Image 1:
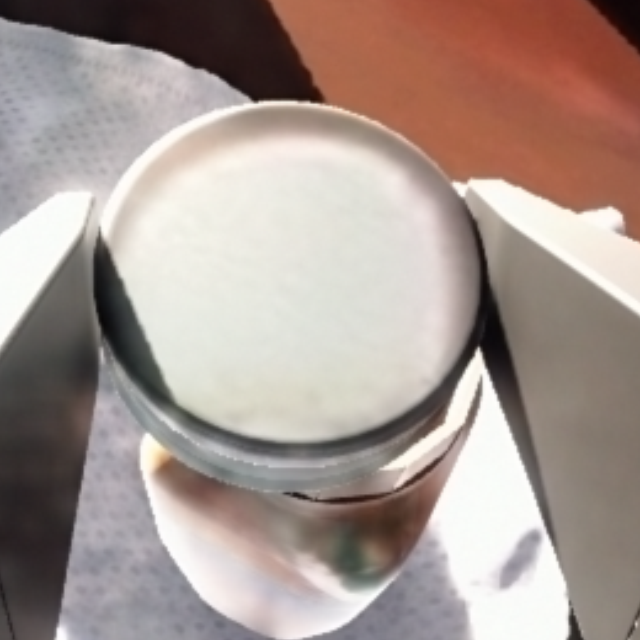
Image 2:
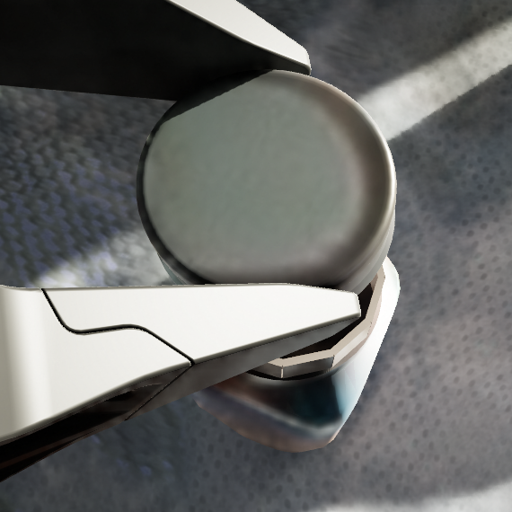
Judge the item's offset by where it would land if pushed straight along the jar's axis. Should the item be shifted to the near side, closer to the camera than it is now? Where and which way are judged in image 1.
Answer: No
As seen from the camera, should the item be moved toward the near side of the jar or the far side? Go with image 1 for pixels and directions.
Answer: far
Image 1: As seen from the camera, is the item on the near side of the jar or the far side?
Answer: near
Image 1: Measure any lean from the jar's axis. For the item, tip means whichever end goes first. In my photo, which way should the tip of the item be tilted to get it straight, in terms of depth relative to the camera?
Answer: Toward the camera
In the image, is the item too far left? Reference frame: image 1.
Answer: Yes
